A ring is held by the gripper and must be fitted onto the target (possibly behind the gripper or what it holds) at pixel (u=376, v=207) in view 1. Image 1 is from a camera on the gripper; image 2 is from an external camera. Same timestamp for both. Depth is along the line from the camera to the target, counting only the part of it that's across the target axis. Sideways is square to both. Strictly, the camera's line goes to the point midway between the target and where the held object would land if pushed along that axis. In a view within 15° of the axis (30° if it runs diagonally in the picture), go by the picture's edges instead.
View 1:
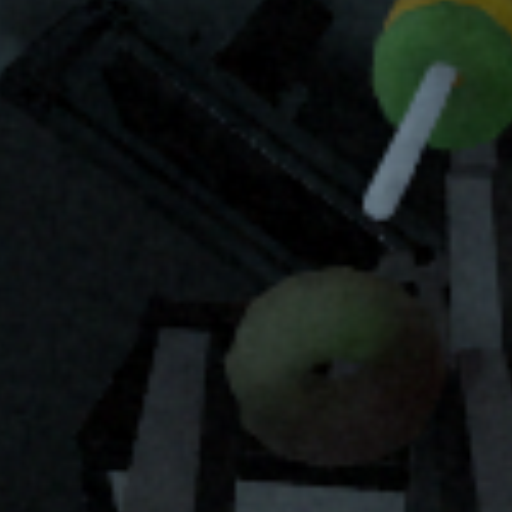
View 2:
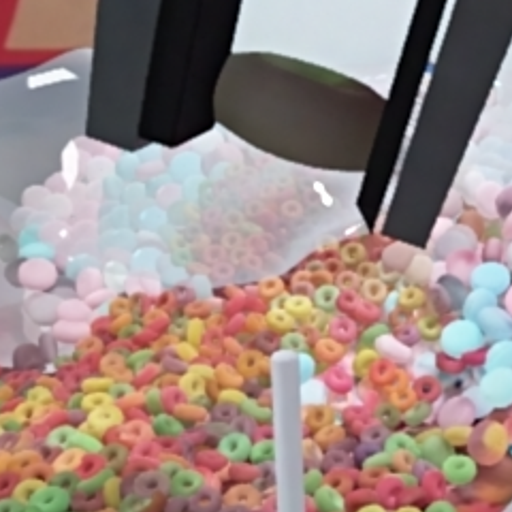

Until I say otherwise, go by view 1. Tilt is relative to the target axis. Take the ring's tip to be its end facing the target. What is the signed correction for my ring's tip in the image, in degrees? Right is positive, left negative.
17°
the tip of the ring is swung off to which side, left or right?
left
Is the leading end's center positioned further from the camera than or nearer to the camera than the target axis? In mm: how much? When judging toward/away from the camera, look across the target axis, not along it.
0.9 mm nearer
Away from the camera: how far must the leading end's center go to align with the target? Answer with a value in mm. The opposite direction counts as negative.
0.9
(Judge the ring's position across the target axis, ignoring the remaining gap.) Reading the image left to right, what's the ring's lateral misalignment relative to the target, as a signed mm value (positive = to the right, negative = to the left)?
+2.0 mm
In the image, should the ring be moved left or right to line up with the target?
Left
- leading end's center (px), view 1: (335, 339)
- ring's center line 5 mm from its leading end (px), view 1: (336, 377)
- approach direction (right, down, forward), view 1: [0.23, -0.47, 0.85]
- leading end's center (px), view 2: (296, 149)
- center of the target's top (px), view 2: (284, 354)
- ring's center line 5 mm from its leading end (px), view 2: (309, 99)
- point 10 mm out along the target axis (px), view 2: (280, 267)
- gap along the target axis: 22.3 mm
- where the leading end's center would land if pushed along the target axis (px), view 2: (304, 354)
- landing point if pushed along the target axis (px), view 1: (398, 209)
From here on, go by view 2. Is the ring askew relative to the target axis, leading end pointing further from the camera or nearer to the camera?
further
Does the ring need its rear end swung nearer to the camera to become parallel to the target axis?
no
